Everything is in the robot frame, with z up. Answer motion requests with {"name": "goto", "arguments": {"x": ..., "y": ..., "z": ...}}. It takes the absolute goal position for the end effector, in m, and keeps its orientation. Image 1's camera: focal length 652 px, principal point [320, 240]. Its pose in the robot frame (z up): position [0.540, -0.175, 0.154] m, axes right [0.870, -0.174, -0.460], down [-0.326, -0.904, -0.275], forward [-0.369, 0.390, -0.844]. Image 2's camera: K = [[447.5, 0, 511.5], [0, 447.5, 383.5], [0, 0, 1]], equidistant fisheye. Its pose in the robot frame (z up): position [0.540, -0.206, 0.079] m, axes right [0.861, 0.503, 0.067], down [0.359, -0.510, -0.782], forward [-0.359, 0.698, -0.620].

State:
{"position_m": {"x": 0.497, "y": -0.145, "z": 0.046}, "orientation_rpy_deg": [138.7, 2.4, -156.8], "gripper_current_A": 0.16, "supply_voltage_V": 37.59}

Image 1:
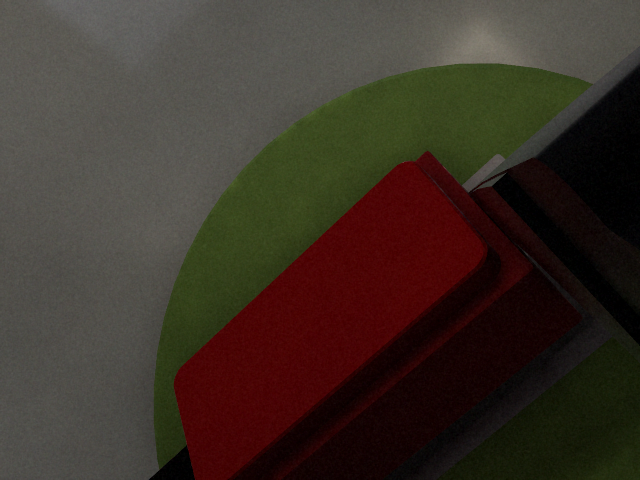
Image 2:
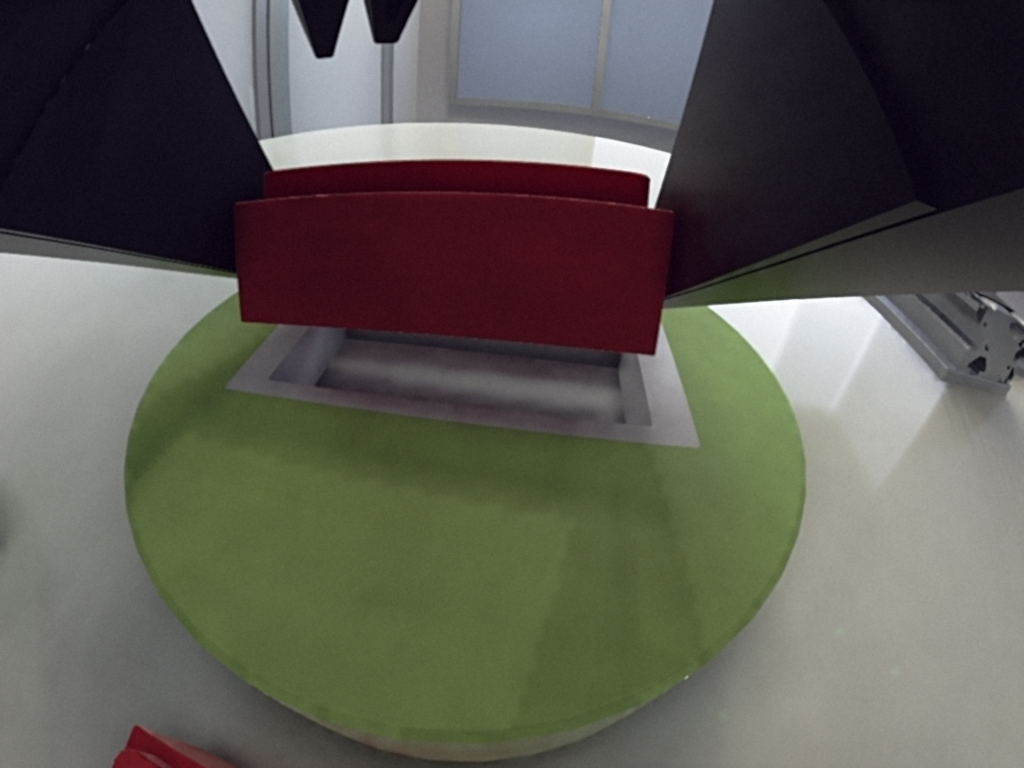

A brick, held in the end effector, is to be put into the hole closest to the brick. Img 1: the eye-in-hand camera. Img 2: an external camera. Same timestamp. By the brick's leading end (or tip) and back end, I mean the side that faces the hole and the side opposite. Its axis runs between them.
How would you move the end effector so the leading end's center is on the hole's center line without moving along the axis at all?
{"name": "goto", "arguments": {"x": 0.498, "y": -0.142, "z": 0.046}}

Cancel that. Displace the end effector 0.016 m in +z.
{"name": "goto", "arguments": {"x": 0.497, "y": -0.145, "z": 0.062}}
